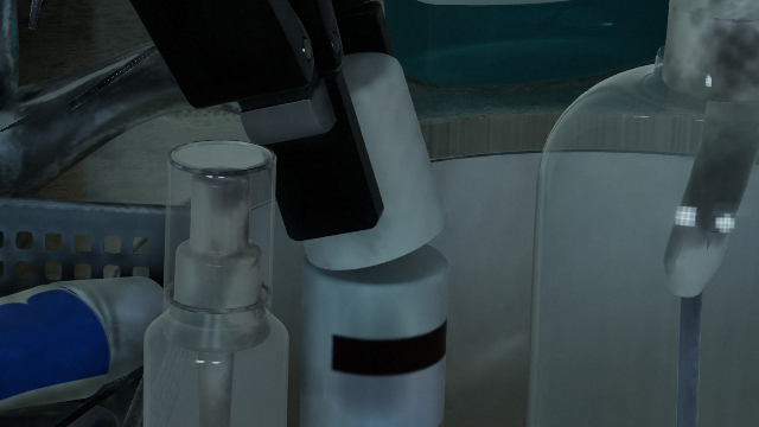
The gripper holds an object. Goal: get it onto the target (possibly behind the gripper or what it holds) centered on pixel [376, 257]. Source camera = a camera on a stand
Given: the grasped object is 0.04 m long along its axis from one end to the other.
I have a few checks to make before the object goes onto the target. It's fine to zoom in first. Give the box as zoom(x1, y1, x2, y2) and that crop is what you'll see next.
zoom(200, 140, 450, 390)
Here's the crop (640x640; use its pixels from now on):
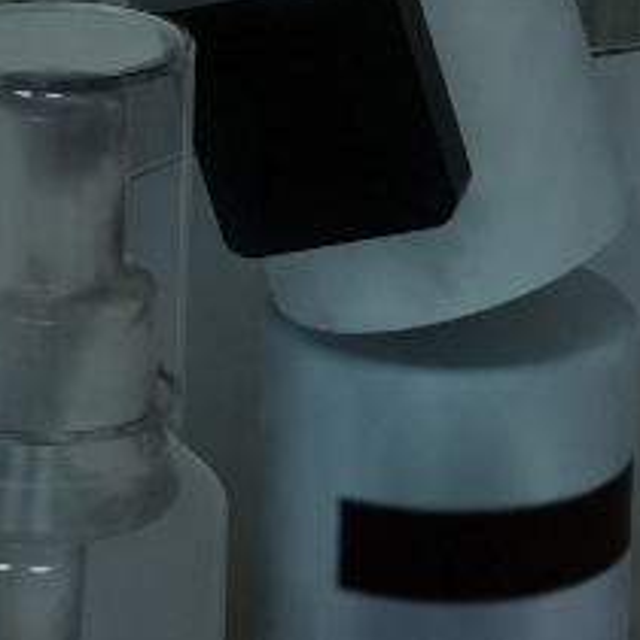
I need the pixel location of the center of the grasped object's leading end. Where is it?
[455, 245]
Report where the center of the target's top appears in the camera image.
[452, 300]
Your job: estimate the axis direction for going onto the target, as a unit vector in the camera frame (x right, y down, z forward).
[-0.03, 0.95, 0.32]
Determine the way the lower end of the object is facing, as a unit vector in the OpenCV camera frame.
[0.28, 0.89, 0.36]
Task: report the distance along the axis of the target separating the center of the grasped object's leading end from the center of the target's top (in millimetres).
5.4 mm
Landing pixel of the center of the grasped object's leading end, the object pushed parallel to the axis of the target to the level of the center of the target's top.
[453, 300]
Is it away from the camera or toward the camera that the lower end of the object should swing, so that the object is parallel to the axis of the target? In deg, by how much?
Toward, 3°
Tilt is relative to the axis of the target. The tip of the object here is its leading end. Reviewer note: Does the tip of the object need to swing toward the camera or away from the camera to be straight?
The tip needs to swing 3° toward the camera.
